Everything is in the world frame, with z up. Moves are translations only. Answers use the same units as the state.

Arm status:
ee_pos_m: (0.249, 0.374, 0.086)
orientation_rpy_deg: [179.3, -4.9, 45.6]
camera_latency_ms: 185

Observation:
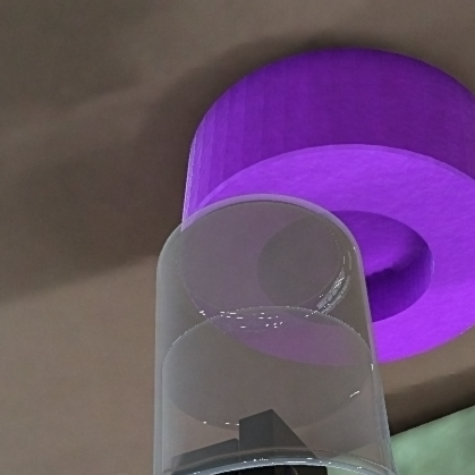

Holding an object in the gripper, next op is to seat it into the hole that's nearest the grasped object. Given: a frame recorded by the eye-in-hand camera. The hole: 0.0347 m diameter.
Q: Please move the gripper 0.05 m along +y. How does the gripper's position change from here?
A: (0.000, 0.050, 0.000)
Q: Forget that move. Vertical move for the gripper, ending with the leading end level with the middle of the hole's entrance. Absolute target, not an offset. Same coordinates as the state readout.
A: (0.249, 0.374, 0.069)
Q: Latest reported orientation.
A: [179.3, -4.9, 45.6]
